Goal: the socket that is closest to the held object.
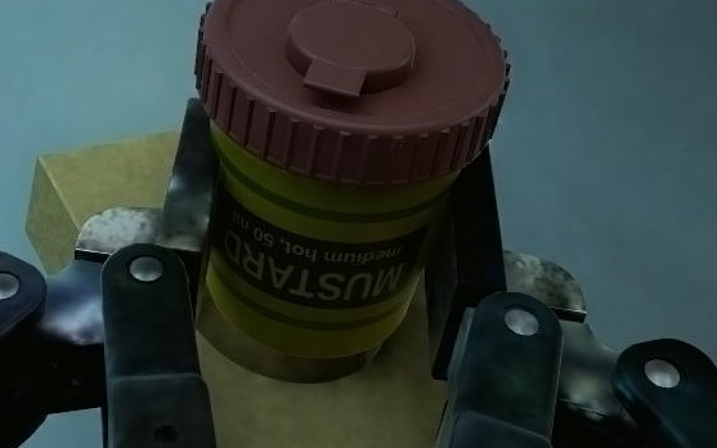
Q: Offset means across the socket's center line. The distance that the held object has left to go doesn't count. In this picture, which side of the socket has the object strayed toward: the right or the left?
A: It has strayed toward the right.

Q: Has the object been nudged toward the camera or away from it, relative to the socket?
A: Toward it

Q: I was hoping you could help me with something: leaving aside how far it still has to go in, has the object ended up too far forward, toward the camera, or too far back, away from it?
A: forward

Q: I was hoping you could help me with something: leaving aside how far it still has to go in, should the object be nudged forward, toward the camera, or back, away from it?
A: back

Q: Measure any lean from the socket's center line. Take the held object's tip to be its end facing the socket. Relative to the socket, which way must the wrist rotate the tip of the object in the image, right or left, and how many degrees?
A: Left, 8 degrees
